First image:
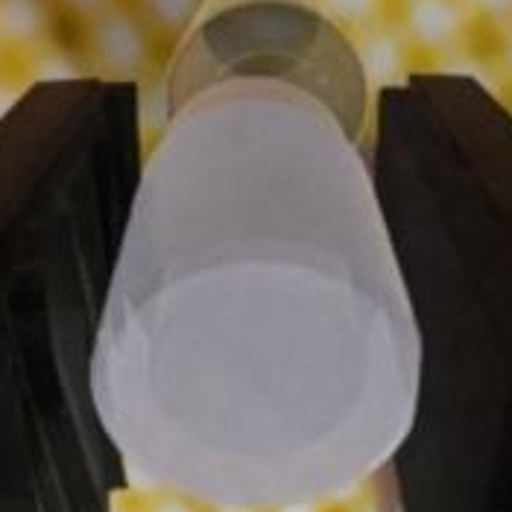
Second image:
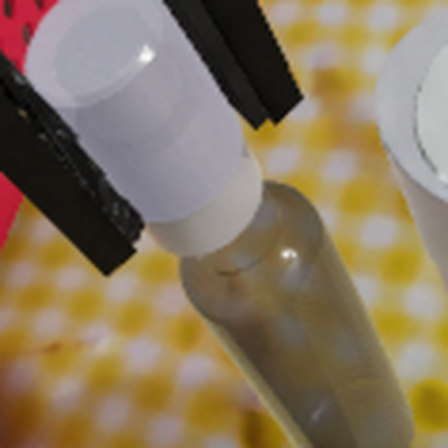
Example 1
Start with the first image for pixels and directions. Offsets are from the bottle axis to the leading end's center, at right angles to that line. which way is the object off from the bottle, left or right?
left
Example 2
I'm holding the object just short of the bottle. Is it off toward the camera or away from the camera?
It's off away from the camera.
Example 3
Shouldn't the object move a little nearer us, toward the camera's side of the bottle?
Yes
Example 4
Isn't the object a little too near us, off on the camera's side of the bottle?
No
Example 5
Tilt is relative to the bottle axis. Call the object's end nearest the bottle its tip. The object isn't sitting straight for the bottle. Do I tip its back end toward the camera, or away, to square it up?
Toward
